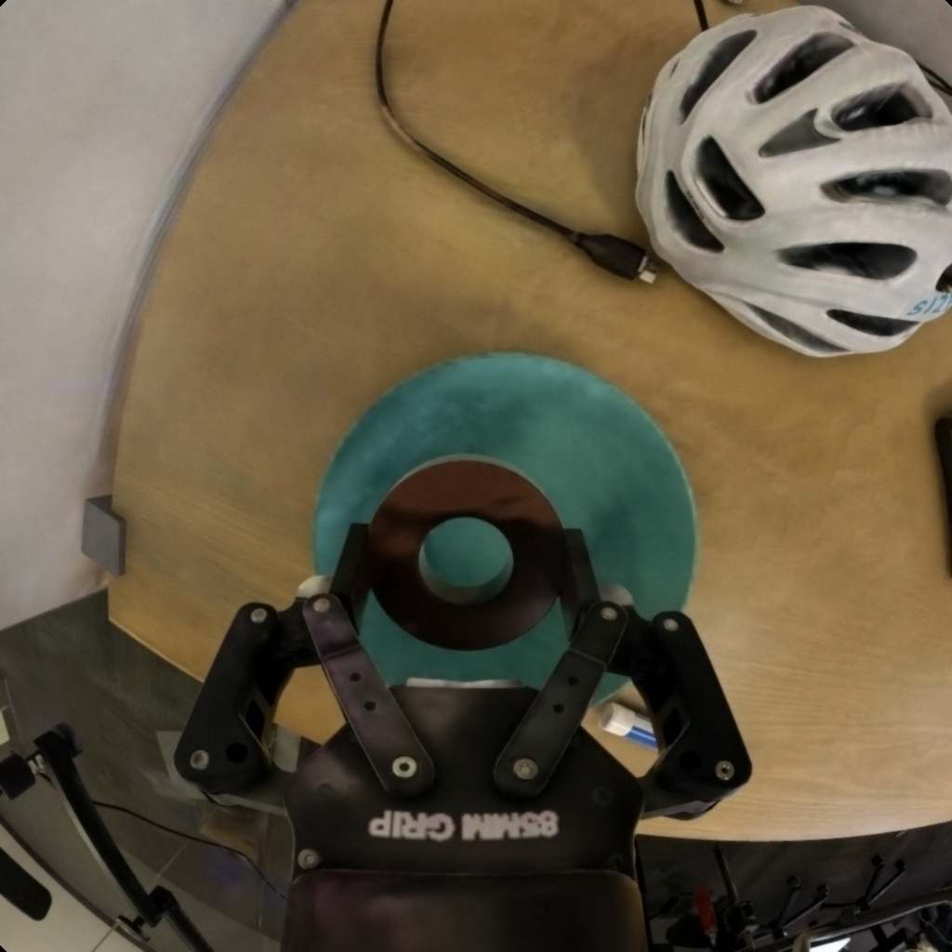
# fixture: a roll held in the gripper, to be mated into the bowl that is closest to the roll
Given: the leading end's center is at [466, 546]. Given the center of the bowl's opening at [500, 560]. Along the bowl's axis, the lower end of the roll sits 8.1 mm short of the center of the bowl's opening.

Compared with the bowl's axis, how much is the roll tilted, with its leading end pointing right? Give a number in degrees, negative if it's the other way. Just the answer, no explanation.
-8
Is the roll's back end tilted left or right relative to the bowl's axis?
Right
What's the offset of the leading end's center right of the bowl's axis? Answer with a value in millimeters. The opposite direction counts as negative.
-15
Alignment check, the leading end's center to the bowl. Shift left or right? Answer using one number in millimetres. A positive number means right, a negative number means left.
15
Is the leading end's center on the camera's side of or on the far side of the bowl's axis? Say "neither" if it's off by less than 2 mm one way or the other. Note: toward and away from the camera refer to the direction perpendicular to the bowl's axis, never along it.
Camera's side
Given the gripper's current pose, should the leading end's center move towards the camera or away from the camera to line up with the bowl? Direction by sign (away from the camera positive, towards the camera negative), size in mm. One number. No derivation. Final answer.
3
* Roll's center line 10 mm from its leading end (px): [466, 555]
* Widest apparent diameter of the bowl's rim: 378 px
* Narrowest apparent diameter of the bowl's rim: 365 px
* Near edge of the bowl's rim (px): [571, 368]
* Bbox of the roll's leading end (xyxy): [374, 453, 558, 628]
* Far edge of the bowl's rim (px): [438, 711]
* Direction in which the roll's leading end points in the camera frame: [-0.01, -0.18, 0.98]
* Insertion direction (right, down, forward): [0.12, -0.10, 0.99]
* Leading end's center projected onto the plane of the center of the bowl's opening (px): [469, 541]
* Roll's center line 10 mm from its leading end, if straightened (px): [462, 553]
